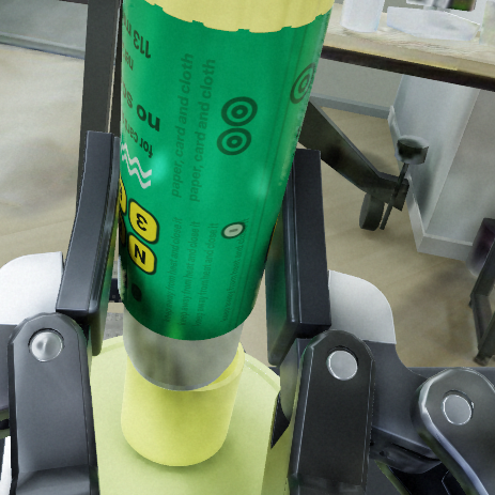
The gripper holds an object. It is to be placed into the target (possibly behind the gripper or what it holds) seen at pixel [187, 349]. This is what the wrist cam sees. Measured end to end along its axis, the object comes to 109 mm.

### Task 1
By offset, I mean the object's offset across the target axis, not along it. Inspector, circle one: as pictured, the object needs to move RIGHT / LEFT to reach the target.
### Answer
Right
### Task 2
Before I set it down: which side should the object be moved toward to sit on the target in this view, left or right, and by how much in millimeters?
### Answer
Right, 2 millimeters
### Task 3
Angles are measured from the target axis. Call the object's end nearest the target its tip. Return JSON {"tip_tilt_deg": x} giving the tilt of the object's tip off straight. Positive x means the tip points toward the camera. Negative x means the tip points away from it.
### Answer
{"tip_tilt_deg": -15.4}
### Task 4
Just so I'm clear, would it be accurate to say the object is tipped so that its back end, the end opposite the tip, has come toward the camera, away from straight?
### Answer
Yes
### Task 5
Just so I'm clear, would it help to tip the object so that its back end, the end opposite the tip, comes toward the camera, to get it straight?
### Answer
No
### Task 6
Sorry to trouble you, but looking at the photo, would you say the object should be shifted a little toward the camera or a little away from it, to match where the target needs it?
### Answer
away
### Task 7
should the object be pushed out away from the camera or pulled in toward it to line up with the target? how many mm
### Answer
pushed out away from the camera, 14 mm
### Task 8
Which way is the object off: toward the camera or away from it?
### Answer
Toward the camera, 14 mm.
